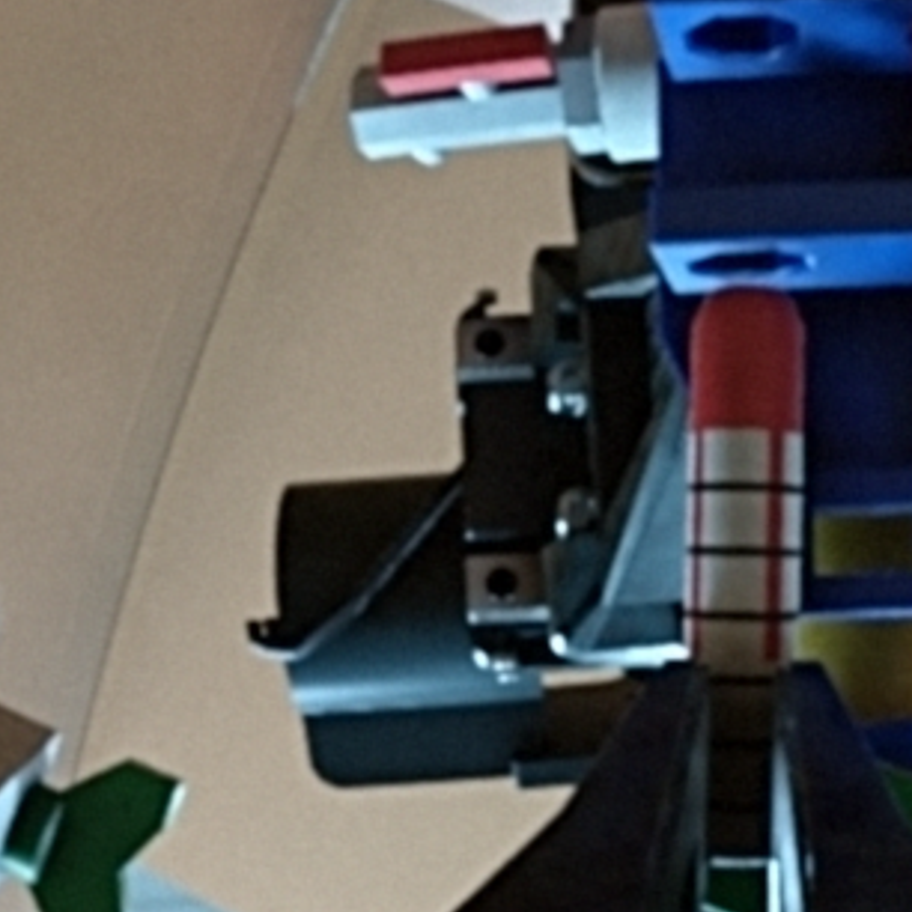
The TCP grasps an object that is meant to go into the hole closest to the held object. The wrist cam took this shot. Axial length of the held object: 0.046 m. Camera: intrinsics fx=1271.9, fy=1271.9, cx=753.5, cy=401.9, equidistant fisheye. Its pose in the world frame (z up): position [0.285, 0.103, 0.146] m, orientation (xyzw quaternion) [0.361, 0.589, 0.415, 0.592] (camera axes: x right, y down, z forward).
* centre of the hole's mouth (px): x=750, y=265
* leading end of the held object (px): x=748, y=291
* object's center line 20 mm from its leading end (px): x=743, y=534
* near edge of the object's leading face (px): x=748, y=280
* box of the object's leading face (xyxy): [701, 280, 796, 301]
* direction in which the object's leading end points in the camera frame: [0.02, -0.99, 0.13]
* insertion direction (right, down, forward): [-0.04, -0.99, 0.12]
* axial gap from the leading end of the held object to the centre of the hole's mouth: 3 mm
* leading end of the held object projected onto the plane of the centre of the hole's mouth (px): x=747, y=256
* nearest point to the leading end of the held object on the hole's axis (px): x=751, y=298
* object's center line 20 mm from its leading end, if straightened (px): x=759, y=534

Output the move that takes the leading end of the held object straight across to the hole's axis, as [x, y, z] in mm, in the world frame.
[2.9, 0.5, 0.4]

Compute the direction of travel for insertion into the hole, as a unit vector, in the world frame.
[0.19, -0.42, -0.89]

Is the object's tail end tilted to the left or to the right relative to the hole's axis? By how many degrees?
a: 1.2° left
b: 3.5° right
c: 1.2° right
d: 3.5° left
d

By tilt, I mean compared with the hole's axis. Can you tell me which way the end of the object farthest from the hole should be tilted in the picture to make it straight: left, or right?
Right

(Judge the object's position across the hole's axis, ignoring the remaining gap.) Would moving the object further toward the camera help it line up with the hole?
No

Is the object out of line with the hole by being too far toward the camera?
Yes

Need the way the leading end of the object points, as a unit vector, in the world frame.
[0.20, -0.36, -0.91]
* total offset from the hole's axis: 3 mm
